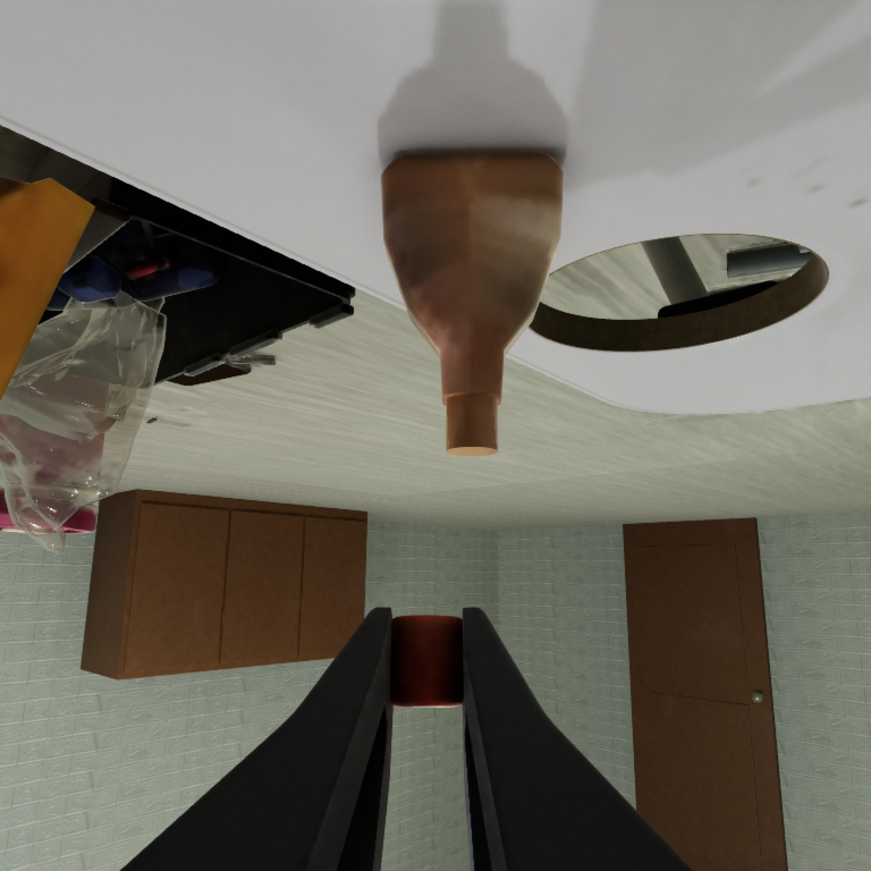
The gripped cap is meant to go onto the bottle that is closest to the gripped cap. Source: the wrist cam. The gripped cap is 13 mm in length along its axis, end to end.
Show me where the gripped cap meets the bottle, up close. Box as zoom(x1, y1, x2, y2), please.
zoom(170, 430, 530, 790)
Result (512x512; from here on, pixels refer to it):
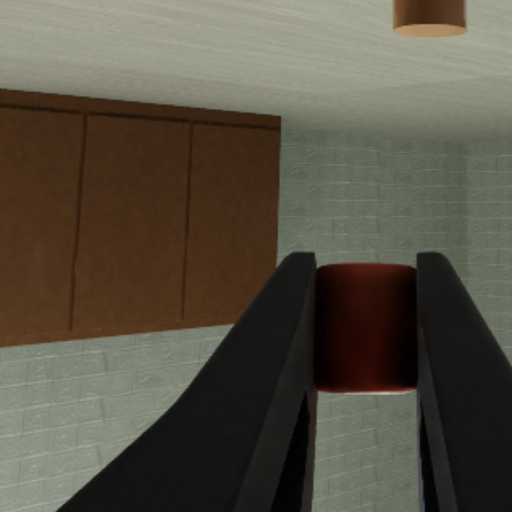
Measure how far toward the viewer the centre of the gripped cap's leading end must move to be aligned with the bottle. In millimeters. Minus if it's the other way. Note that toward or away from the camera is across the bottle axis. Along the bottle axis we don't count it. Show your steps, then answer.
Leading end at (366, 266), bottle at (430, 31)
Gap along the axis ≈ 28.3 mm
Pushed straight on, it lands at (369, 25)
Its miss has a component of 5.0 px toward the viewer
Scale that way ≈ 1.5 px/mm
Offset = 5.0 / 1.5 = 3.3 mm
=> -3.3
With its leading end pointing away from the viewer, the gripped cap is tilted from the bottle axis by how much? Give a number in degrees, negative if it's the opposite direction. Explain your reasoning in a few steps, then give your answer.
Leading end at (366, 266)
10 mm back along its center line: (366, 359)
If it were straight, that would be at (365, 358)
The difference has a component of 2.2 px toward the viewer
At about 1.44 px/mm, that's 2.2 / 1.44 = 1.5 mm
Its rear end leans asin(1.5 / 10) = 9° that way, so its leading end points away from the viewer
=> +9
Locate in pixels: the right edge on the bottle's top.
(467, 31)
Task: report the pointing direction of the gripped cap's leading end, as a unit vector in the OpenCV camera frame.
[0.00, -0.94, 0.35]
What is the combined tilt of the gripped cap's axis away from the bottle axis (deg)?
9°
